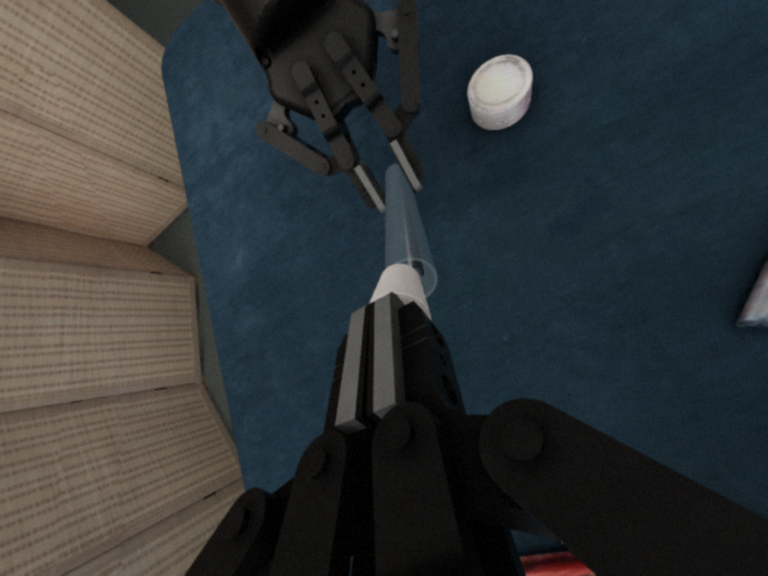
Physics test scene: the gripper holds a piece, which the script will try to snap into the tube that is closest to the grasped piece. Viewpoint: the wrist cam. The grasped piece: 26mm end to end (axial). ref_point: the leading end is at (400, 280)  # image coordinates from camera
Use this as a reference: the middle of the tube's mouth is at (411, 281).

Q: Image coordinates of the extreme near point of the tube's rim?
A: (409, 260)
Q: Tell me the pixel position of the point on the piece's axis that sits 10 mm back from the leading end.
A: (399, 294)
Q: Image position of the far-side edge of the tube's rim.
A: (413, 300)
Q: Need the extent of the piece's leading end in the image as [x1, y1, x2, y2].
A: [380, 262, 420, 296]
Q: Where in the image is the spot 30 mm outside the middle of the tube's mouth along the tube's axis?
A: (418, 329)
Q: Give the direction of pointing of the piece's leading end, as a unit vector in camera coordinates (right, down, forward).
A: [0.08, -0.52, 0.85]
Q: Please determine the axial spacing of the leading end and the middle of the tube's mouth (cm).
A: 0.41 cm
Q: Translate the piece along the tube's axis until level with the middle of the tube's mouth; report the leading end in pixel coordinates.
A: (399, 275)
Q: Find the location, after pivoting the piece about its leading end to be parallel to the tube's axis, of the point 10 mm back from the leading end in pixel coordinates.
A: (401, 294)
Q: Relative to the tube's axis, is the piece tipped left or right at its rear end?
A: Left
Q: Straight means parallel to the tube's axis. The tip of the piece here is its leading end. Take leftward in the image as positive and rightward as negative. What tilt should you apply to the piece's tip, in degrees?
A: 4°
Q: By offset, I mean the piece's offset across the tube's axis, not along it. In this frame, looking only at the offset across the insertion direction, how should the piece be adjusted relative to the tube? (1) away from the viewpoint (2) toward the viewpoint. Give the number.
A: 1
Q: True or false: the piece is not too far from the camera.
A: True
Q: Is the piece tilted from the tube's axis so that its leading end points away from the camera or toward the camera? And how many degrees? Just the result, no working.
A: Away, 1 degree
